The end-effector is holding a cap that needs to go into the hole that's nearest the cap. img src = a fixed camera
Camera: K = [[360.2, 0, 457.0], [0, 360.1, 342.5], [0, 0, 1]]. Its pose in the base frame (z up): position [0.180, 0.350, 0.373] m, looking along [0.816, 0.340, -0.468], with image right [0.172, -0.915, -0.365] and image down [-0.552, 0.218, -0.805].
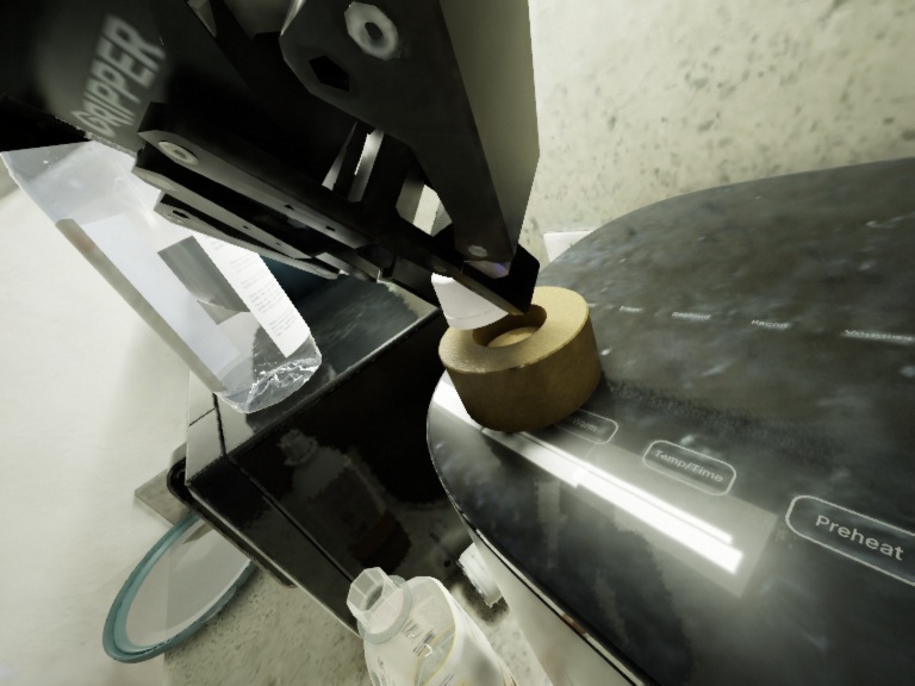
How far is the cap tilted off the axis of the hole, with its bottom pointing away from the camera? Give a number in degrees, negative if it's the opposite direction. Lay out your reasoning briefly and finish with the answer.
If it were straight, the cap would be seen about 65° from end-on
It's seen about 66° from end-on
Its tail end leans 66 - 65 = 1° away from the camera, so its bottom points toward the camera
Answer: -1

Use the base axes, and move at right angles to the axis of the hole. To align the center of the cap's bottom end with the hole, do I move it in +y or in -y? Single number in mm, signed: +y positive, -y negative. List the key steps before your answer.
Move right ≈ 7.6 mm, along [0.25, -0.97, 0.00]
Move away from the camera ≈ -1.1 mm, along [0.97, 0.25, 0.00]
y: 7.6 × -0.97 + -1.1 × 0.25 = -7.6 mm
Answer: -7.6

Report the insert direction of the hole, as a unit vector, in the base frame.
[0.00, 0.00, -1.00]

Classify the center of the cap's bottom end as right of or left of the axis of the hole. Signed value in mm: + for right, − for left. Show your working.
Bottom at [482, 309], hole at [508, 324]
Gap along the axis ≈ 9.5 mm
Pushed straight in, it lands at [490, 329]
Its miss has a component of 18.9 px left
Scale that way ≈ 2.49 px/mm
Offset = 18.9 / 2.49 = 7.6 mm
Answer: -7.6

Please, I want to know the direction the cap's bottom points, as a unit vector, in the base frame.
[-0.02, 0.01, -1.00]

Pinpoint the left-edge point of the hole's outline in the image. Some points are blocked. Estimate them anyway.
[472, 337]

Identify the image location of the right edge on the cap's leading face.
[517, 296]

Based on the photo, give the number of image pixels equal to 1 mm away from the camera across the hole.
1.2

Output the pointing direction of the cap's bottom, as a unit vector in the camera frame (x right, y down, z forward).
[0.35, 0.82, 0.46]
